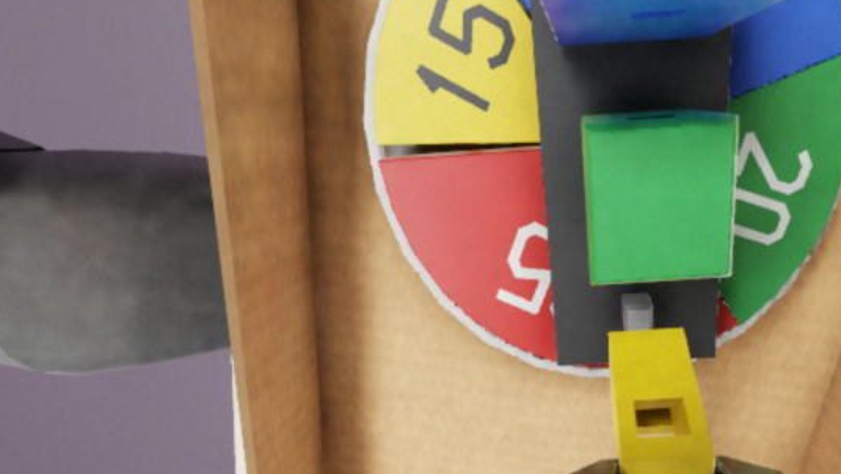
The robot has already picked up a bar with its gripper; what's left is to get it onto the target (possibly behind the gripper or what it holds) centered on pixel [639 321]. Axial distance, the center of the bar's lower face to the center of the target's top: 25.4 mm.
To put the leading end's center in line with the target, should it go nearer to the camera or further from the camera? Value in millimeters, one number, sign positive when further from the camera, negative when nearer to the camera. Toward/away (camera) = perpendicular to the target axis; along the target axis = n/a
-0.1
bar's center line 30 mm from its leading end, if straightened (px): [661, 426]

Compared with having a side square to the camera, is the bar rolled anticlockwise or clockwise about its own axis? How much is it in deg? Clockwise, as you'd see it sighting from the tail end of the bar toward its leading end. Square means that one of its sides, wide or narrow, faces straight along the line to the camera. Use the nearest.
clockwise, 8.4°

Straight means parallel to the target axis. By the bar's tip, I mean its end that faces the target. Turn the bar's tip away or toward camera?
away

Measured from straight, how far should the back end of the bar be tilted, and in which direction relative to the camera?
15.0°, toward the camera

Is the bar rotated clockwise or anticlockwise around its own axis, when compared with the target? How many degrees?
anticlockwise, 0.4°

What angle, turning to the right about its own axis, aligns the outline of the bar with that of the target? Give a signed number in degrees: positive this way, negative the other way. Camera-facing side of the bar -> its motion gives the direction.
+0.4
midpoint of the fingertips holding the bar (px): [661, 469]
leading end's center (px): [645, 360]
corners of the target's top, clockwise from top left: [626, 309], [652, 307], [652, 333], [626, 334]
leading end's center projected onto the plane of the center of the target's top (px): [636, 322]
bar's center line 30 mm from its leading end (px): [662, 467]
